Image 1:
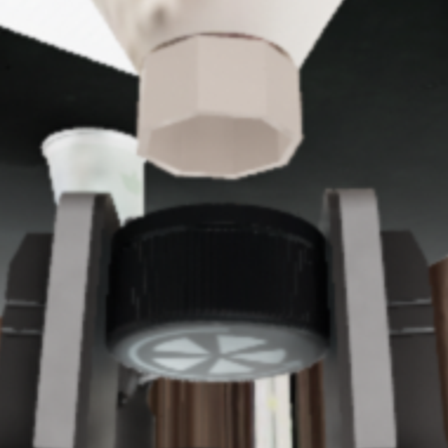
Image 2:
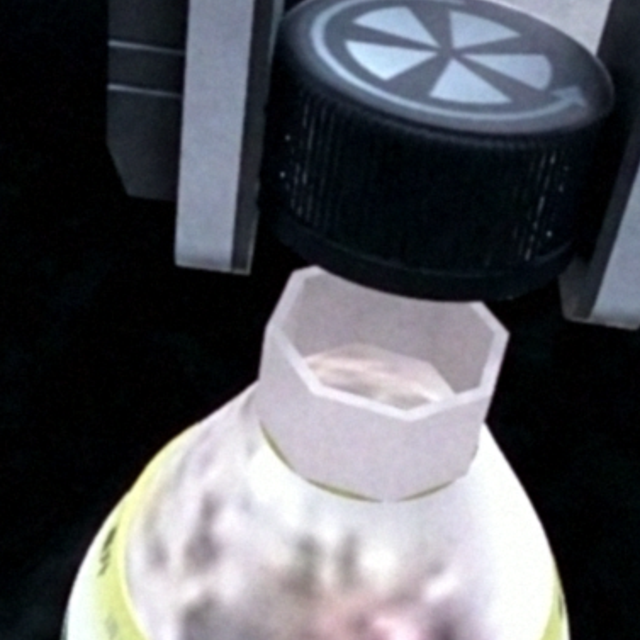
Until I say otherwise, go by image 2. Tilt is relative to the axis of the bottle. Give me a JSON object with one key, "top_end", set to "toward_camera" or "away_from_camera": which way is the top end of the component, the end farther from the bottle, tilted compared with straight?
{"top_end": "away_from_camera"}

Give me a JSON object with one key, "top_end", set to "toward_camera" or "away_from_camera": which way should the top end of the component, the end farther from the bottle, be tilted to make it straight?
{"top_end": "toward_camera"}

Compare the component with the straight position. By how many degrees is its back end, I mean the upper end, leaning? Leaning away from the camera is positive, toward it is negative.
+6°
